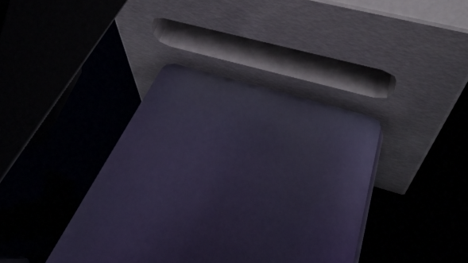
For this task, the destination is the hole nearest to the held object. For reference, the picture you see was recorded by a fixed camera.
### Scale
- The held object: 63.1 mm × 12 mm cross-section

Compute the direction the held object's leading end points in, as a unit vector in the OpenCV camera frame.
[0.38, -0.64, 0.66]
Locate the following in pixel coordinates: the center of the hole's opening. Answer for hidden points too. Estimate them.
(266, 56)
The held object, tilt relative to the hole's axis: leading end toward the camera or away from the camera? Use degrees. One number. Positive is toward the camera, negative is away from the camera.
-10.3
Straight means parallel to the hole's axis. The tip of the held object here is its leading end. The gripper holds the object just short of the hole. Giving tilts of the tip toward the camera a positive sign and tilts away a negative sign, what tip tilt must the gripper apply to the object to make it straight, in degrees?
+10.3°
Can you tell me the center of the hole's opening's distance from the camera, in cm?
14.7 cm
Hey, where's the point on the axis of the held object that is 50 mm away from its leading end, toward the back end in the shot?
(204, 258)
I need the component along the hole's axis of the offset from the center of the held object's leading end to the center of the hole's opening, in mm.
0.9 mm
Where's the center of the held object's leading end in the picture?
(268, 96)
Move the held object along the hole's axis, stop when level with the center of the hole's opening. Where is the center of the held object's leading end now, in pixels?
(269, 94)
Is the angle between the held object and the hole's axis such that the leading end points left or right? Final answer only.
right
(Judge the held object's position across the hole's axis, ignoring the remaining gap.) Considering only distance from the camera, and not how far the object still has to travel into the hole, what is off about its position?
It is too far from the camera
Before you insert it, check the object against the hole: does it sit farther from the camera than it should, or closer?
Farther
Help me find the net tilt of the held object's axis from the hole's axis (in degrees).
10.7 degrees
